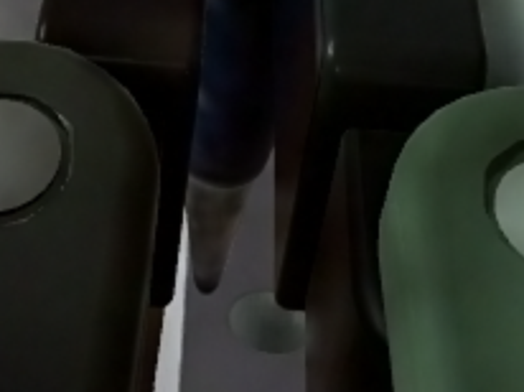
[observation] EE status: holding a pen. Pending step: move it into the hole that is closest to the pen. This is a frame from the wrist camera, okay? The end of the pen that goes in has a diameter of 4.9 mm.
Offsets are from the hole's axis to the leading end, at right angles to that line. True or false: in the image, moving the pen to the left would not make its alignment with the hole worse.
False
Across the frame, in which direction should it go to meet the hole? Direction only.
right
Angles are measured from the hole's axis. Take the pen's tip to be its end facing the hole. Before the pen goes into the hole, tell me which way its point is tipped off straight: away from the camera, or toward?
Away
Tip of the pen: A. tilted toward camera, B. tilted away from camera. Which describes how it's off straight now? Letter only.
B
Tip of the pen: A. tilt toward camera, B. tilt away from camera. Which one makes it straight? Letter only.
A
